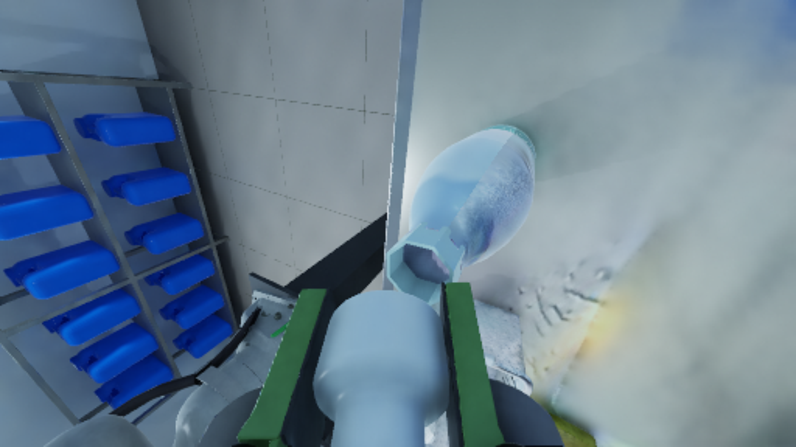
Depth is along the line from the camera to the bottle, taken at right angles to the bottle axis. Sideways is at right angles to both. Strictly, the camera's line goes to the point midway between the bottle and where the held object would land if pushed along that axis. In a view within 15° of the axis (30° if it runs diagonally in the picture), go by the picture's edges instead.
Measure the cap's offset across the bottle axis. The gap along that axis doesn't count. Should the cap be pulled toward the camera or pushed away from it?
pulled
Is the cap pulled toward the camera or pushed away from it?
pushed
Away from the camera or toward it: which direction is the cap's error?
Away from the camera.
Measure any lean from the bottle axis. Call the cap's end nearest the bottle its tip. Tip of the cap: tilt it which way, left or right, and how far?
23° to the right
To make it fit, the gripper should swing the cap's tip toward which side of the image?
Right
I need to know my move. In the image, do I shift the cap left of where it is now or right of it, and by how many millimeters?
Left of it, 2.1 mm
